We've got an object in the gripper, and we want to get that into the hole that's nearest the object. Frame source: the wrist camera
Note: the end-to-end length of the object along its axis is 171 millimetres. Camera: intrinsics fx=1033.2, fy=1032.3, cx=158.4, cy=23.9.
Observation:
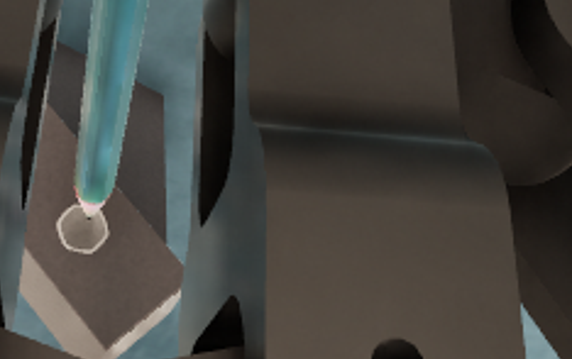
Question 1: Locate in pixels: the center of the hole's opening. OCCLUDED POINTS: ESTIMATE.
[82, 228]
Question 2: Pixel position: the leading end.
[89, 218]
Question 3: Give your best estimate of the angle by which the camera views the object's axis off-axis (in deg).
22°
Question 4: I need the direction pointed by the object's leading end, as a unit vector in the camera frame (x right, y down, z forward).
[-0.11, 0.53, 0.84]
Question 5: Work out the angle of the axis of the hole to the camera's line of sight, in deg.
20°
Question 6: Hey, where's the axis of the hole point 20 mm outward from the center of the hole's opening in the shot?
[94, 193]
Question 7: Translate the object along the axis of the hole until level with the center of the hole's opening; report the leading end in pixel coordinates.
[85, 228]
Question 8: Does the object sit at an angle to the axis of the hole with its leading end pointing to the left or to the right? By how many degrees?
right, 4°
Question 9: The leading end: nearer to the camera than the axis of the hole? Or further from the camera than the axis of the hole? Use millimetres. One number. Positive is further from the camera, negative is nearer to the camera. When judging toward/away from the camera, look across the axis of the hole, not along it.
0.3
